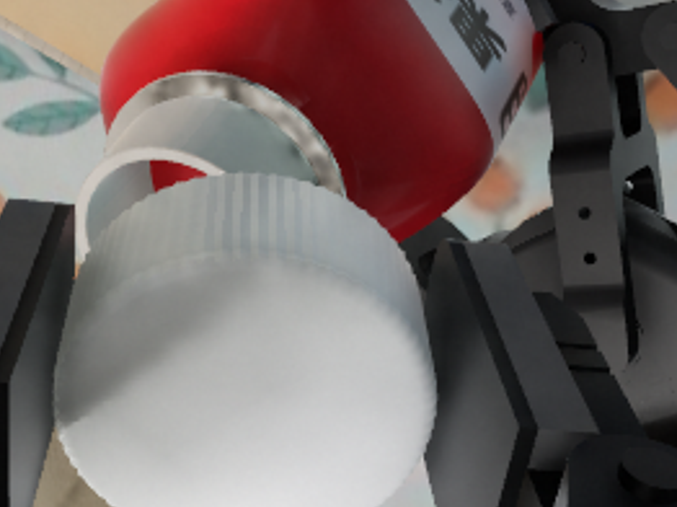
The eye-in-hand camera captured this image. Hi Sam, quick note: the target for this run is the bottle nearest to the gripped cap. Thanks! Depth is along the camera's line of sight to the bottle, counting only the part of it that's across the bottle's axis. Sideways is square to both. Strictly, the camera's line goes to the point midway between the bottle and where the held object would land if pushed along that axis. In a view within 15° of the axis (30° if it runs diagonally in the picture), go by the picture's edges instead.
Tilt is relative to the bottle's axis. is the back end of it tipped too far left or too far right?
right

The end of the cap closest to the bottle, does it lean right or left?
It leans left.

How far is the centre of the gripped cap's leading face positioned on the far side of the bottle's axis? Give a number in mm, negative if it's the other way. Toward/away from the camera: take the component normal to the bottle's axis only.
-18.3

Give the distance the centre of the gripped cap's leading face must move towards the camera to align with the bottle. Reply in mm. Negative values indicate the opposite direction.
-18.3

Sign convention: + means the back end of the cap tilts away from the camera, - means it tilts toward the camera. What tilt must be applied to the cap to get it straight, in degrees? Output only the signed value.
+11

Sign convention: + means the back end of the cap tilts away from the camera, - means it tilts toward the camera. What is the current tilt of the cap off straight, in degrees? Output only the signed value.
-11

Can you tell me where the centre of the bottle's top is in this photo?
(175, 252)

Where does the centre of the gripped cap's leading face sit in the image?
(245, 325)

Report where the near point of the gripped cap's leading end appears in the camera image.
(336, 191)

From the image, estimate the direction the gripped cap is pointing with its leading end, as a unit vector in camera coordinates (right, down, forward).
[0.01, -0.57, 0.82]

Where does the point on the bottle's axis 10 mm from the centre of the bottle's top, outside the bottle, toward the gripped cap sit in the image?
(145, 290)

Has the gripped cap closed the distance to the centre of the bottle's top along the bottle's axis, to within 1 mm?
No

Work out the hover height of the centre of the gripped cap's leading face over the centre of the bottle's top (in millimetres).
24.1 mm

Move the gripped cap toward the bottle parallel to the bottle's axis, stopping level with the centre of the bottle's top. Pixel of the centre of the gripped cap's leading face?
(311, 223)

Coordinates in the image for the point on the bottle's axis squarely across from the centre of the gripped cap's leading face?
(96, 350)
